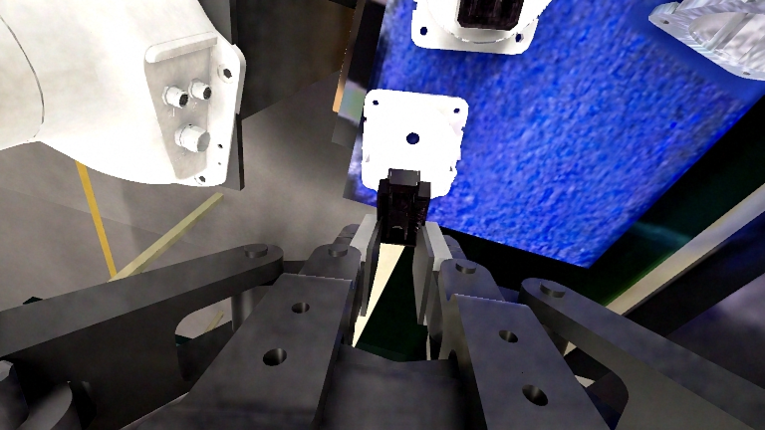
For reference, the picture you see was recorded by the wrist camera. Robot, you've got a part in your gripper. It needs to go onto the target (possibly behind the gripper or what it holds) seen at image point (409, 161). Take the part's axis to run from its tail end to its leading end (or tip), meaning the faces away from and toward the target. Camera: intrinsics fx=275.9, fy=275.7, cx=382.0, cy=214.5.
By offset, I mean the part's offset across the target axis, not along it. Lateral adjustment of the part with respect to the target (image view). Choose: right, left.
Right
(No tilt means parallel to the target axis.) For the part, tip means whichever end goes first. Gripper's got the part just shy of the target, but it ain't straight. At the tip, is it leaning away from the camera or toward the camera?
Toward
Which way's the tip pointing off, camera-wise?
Toward the camera.
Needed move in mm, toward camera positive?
9 mm
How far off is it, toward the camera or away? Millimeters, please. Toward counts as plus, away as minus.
-9 mm
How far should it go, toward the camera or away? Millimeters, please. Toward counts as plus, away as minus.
+9 mm
